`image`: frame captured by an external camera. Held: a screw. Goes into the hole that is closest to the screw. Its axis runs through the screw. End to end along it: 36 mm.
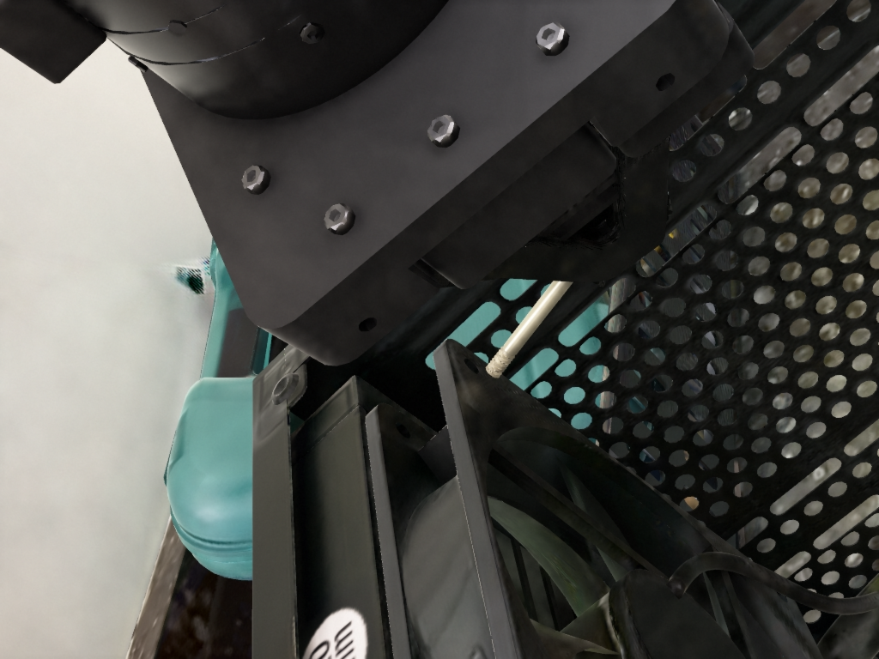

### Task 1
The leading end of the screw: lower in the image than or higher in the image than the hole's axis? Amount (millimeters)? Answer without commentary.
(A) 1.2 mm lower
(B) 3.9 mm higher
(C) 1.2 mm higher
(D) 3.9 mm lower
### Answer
D
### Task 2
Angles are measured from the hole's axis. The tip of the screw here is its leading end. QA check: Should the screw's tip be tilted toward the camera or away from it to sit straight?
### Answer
The tip should be tilted 12° toward the camera.
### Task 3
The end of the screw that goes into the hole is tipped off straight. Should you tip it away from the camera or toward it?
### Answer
toward
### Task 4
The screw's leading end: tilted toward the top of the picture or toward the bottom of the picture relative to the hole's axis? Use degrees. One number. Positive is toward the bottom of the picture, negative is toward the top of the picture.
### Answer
9
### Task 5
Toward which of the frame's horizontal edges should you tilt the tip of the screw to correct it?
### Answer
Toward the top edge
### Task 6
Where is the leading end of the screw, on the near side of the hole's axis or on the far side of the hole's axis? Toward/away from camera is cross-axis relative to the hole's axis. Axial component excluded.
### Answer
near side
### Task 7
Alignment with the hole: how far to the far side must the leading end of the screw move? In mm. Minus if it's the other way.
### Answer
2.0
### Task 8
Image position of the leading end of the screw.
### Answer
[491, 373]
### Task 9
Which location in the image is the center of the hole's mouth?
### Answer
[471, 366]
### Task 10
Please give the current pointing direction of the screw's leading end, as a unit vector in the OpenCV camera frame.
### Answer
[-0.52, 0.71, 0.48]
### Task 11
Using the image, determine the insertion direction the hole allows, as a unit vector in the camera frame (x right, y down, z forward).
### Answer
[-0.69, 0.65, 0.30]
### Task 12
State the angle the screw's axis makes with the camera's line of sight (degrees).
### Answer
61 degrees
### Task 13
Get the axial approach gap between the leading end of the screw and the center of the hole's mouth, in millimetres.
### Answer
2.8 mm
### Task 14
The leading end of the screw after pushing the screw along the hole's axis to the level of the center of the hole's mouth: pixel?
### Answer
[481, 382]
